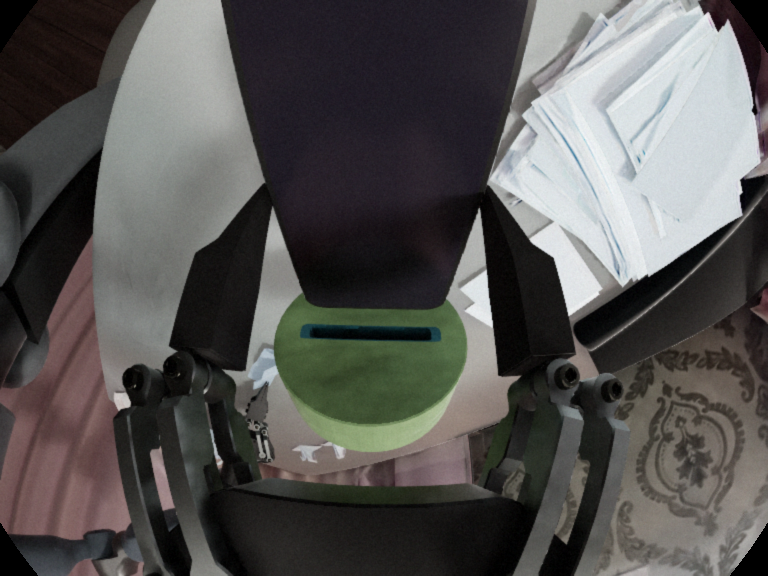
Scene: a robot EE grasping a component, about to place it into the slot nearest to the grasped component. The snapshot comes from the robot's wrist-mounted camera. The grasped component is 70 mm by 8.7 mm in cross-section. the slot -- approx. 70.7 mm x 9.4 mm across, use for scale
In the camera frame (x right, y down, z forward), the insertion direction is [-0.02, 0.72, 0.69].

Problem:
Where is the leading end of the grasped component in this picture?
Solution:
[375, 303]
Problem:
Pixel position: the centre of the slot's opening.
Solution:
[370, 333]
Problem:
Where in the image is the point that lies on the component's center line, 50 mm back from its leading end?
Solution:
[375, 238]
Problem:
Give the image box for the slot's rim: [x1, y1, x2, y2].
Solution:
[308, 324, 432, 340]
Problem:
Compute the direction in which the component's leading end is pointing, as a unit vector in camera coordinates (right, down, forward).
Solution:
[-0.02, 0.53, 0.85]
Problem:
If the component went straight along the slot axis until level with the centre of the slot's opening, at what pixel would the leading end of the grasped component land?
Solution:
[375, 333]
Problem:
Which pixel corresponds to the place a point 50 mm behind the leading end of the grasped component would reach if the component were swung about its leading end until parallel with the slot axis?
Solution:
[375, 218]
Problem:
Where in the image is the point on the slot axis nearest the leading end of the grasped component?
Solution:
[369, 303]
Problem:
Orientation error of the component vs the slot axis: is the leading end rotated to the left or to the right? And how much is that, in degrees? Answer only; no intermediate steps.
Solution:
0°
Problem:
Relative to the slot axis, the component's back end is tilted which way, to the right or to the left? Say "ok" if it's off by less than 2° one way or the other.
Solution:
ok
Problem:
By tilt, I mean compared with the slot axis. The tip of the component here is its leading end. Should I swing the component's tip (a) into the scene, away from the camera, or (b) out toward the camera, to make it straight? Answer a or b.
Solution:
b
